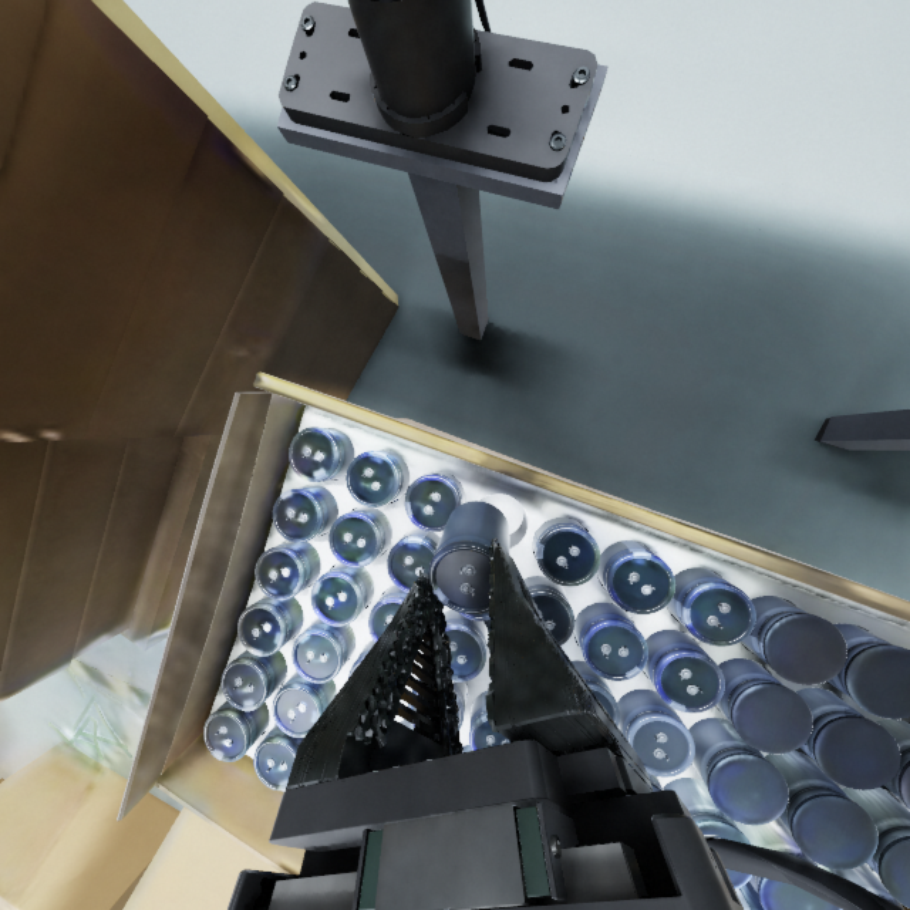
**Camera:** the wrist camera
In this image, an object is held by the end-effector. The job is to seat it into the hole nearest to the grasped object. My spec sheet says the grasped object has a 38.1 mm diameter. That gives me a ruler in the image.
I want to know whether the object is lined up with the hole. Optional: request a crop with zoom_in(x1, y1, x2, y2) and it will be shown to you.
zoom_in(370, 450, 550, 630)
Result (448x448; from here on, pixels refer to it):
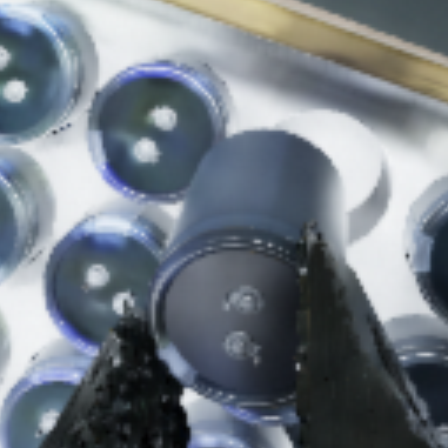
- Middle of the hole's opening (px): [321, 180]
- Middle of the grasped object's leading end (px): [268, 198]
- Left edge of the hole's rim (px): [250, 178]
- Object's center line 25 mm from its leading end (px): [257, 253]
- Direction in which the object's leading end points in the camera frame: [0.17, -0.25, 0.95]

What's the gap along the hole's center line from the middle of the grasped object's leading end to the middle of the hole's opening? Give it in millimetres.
Unclear when looking along the axis: roughly 12 to 35 mm. A look from the side would settle it.
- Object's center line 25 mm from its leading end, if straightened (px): [261, 228]
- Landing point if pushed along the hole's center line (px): [274, 173]

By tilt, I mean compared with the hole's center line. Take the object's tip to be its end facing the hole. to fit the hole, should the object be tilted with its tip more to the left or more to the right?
left

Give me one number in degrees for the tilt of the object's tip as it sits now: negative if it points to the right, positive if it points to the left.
-1.9°

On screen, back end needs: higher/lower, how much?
Higher, 13.5°

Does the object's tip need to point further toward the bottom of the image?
Yes

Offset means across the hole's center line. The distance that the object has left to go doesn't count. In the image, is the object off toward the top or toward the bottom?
Top

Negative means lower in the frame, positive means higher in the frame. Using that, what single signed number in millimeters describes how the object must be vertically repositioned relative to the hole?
-2 mm
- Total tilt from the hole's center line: 13.6°
